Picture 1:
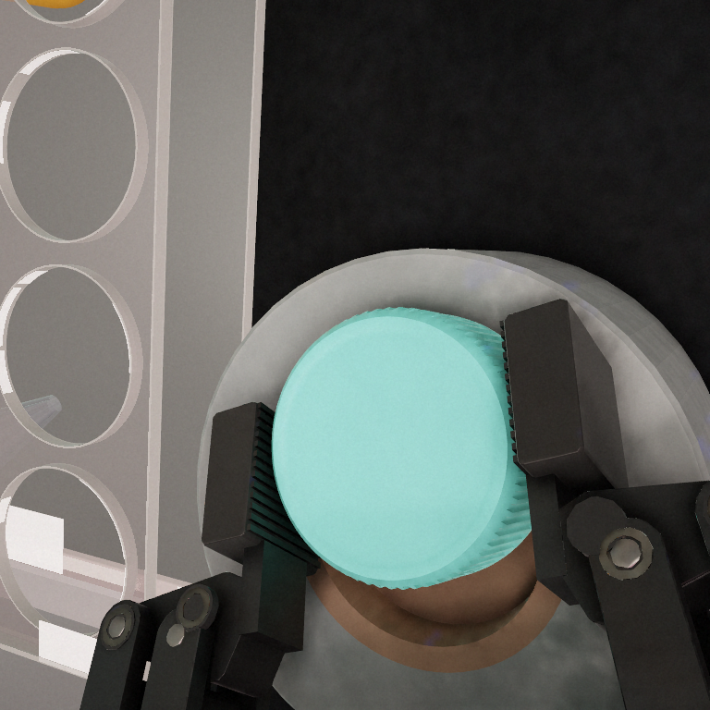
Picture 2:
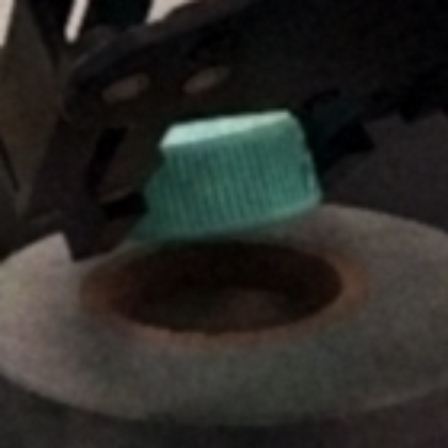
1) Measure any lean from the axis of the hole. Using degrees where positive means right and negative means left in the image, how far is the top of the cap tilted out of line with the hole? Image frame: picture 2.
-5°
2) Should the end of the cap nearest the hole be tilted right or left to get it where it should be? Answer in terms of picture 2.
left
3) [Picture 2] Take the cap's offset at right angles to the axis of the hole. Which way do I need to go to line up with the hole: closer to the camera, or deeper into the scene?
Closer to the camera.
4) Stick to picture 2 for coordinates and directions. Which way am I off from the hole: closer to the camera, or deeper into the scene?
Deeper into the scene.
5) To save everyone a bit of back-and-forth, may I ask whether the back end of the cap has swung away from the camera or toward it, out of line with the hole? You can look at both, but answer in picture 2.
Away
